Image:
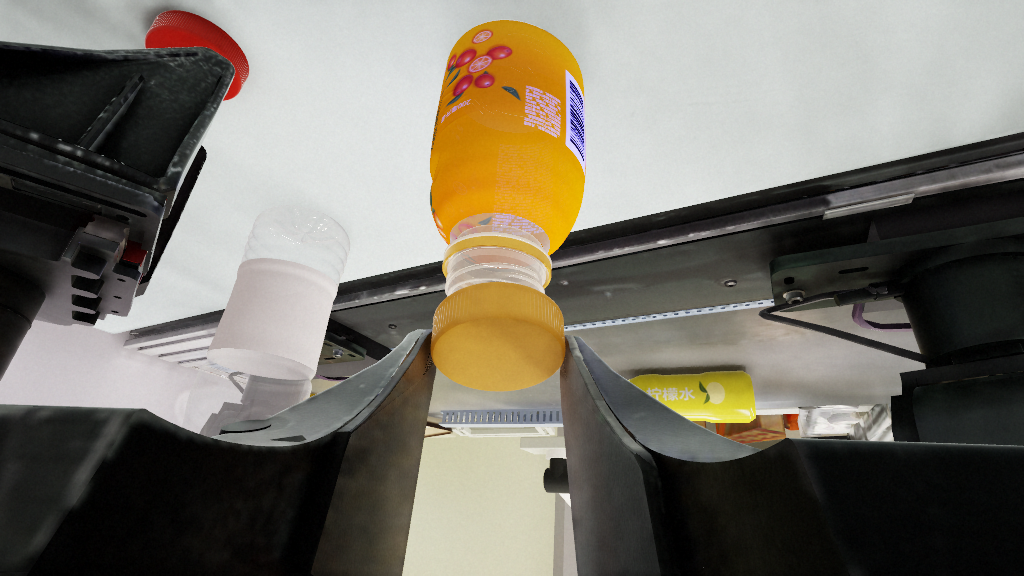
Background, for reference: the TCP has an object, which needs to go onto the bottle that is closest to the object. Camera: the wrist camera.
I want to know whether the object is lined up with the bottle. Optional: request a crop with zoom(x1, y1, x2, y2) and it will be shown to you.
zoom(390, 200, 620, 430)
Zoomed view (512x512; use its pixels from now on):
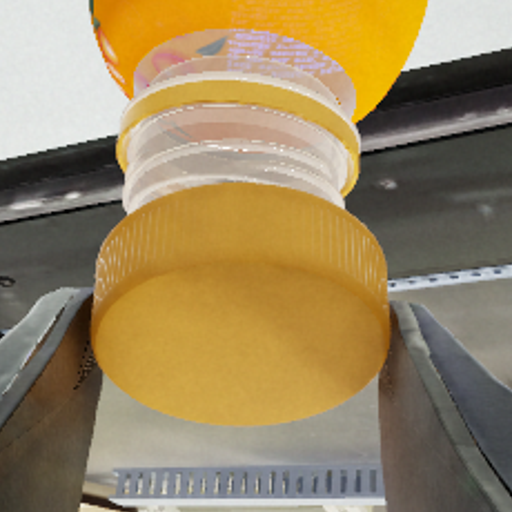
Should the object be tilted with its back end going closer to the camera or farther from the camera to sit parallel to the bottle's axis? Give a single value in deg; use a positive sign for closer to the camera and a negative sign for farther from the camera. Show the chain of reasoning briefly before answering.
If it were straight, the object would be seen about 67° from end-on
It's seen about 52° from end-on
Its back end leans 67 - 52 = 15° closer to the camera, so its leading end points farther from the camera
Final answer: -15
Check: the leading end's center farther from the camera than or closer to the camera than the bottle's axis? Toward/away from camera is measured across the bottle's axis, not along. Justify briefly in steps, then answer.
Leading end at (241,280), bottle at (231,226)
Gap along the axis ≈ 16.3 mm
Pushed straight on, it lands at (251,176)
Its miss has a component of 51.5 px closer to the camera
Scale that way ≈ 2.97 px/mm
Offset = 51.5 / 2.97 = 17.3 mm
Final answer: Closer
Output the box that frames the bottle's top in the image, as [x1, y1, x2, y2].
[126, 176, 336, 268]
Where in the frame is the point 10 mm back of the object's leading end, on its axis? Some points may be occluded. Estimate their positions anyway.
(240,341)
